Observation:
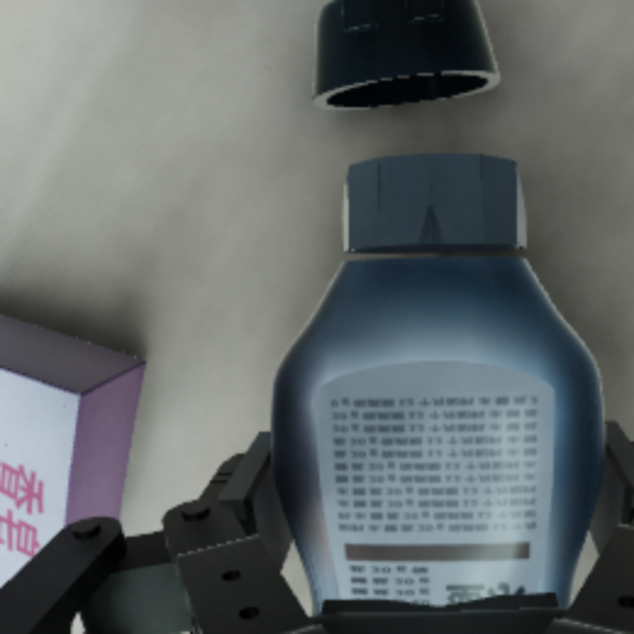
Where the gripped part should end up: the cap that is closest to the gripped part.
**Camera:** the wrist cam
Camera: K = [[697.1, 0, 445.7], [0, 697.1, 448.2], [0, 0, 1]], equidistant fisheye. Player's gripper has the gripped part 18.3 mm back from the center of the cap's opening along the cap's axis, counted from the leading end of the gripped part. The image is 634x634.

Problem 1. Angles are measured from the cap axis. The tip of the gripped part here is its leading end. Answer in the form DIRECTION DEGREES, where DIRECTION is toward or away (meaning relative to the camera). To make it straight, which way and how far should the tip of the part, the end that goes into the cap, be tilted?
toward 6.5
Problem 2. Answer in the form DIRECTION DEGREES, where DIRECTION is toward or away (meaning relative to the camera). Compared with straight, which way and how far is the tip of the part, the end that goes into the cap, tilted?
away 6.5
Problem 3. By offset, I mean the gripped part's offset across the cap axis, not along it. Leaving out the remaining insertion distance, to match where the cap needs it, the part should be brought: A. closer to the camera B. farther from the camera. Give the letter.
B
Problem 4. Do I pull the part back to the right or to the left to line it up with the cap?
left
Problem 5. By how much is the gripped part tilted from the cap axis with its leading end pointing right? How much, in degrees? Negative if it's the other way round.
6.0
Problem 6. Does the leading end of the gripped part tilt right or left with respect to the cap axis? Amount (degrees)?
6.0° right
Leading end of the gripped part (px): [432, 168]
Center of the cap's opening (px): [407, 91]
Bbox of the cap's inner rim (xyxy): [326, 73, 488, 107]
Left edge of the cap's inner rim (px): [326, 103]
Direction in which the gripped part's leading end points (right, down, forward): [-0.02, -0.97, -0.23]
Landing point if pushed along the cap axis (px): [421, 78]
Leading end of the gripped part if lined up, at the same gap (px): [417, 173]
